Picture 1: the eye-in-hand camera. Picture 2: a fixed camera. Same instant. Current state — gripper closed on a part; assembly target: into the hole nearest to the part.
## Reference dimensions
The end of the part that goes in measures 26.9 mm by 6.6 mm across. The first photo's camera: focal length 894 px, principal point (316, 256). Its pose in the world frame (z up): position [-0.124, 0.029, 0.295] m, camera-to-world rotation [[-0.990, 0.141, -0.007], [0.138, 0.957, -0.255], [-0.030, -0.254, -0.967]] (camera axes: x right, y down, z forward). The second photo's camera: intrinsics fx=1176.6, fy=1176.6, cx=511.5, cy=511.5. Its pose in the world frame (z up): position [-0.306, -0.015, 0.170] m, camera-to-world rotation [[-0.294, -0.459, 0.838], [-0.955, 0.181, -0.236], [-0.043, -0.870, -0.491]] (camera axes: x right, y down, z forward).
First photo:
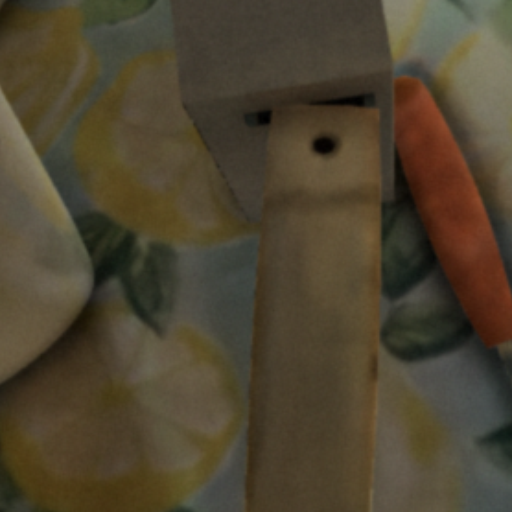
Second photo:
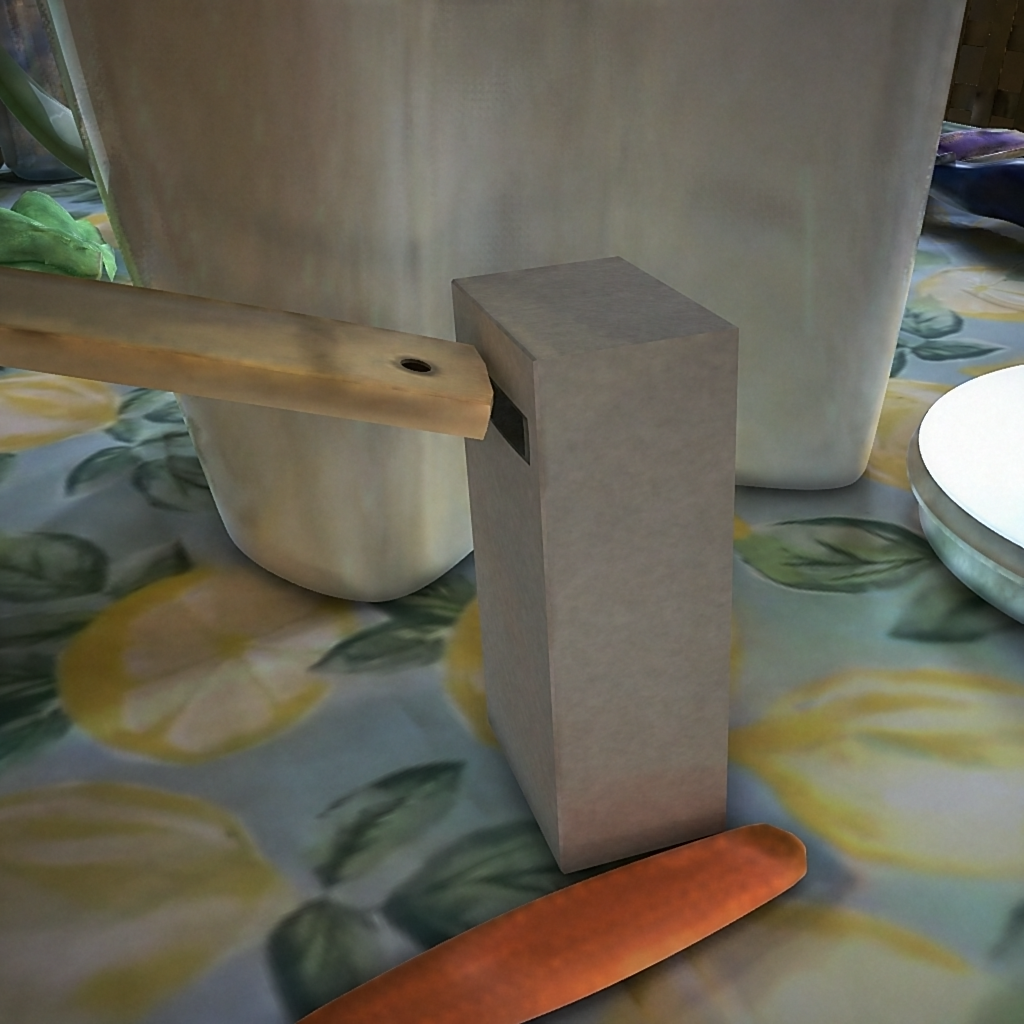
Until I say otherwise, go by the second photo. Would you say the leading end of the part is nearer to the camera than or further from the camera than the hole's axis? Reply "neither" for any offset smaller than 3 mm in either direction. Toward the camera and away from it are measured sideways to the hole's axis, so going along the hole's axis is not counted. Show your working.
The second photo: leading end at (487, 393), hole at (500, 410)
The first photo: leading end at (324, 111), hole at (310, 110)
Let g be the gap along the axis, d the offset away from the second photo's camera, and s the offset downward in the second photo
s ≈ -3.2 mm
In the second photo it looks 1.5 mm out along the axis: 0.97 g + 0.24 d = 1.5
In the first photo it looks 3.4 mm across the axis (right is positive): -0.92 d + 0.4 s = 3.4
Solving: g = 2.8 mm, d = -5.1 mm
So: Nearer

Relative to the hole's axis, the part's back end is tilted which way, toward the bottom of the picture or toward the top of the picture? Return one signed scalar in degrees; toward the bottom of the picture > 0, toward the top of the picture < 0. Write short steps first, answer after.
Leading end at (487, 393)
50 mm back along its center line: (177, 341)
If it were straight, that would be at (180, 443)
The difference has a component of 101.2 px toward the top of the picture
At about 6.47 px/mm, that's 101.2 / 6.47 = 15.6 mm
Its back end leans asin(15.6 / 50) = 18° that way, so its leading end points toward the bottom of the picture
So: -18

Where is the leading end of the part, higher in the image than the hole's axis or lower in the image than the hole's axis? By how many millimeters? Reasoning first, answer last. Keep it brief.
Leading end at (487, 393), hole at (500, 410)
Gap along the axis ≈ 2.8 mm
Pushed straight in, it lands at (504, 390)
Its miss has a component of 19.2 px toward the top of the picture
Scale that way ≈ 5.96 px/mm
Offset = 19.2 / 5.96 = 3.2 mm
So: Higher, 3.2 mm

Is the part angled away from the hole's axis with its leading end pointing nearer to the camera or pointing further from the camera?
Nearer

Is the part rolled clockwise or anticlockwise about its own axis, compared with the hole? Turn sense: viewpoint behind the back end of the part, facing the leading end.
Clockwise

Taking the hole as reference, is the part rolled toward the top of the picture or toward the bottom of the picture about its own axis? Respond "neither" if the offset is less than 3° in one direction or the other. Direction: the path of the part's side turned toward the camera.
Down

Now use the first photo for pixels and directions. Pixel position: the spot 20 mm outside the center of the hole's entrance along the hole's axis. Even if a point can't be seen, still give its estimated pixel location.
(321, 185)

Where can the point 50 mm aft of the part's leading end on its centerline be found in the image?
(317, 290)

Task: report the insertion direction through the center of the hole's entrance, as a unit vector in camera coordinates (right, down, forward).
[-0.14, -0.96, 0.26]

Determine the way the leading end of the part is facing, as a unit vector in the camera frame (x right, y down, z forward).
[0.03, -0.86, 0.51]

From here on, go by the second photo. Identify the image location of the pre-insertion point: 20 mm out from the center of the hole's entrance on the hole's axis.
(385, 429)

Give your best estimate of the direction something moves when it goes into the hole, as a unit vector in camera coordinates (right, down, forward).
[0.95, -0.18, 0.24]

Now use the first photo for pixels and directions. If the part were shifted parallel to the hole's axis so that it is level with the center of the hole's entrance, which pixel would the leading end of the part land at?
(322, 100)
